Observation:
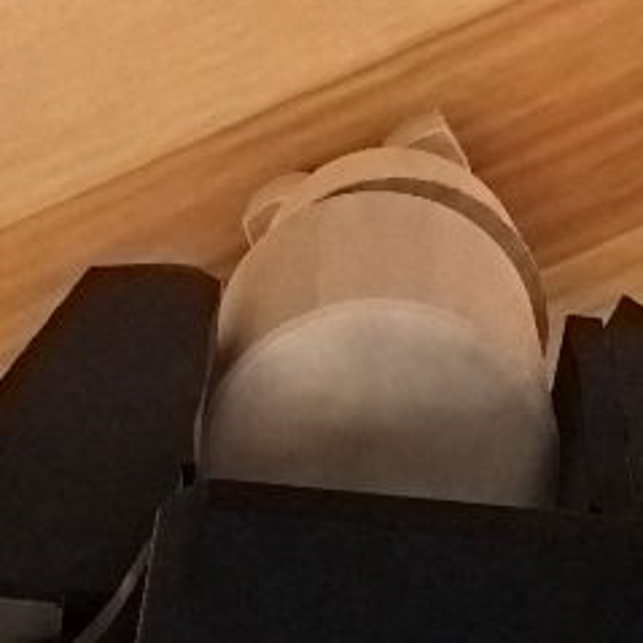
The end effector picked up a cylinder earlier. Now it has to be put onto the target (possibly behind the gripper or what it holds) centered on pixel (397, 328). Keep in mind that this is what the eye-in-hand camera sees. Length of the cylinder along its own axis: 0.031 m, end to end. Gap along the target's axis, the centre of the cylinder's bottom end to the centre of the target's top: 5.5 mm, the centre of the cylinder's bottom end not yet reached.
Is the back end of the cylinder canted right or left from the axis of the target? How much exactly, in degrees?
0°
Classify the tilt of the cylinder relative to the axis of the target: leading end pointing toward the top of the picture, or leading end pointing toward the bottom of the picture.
Up
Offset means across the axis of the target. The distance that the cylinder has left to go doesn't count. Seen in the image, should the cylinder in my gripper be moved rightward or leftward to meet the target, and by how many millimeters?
Rightward, 2.0 mm
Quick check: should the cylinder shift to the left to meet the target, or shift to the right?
It should shift to the right.
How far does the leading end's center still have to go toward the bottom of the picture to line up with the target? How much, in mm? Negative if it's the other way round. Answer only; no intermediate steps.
-0.1
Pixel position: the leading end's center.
(376, 339)
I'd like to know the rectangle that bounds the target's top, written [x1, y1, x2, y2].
[243, 175, 549, 476]
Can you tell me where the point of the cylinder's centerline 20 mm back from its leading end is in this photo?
(378, 423)
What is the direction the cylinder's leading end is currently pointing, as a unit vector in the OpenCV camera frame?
[-0.05, -0.35, 0.94]
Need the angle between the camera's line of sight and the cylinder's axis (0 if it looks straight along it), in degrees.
20
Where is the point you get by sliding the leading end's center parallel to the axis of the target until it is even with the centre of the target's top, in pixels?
(375, 329)
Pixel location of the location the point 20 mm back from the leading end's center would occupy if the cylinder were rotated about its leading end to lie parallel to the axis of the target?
(379, 381)
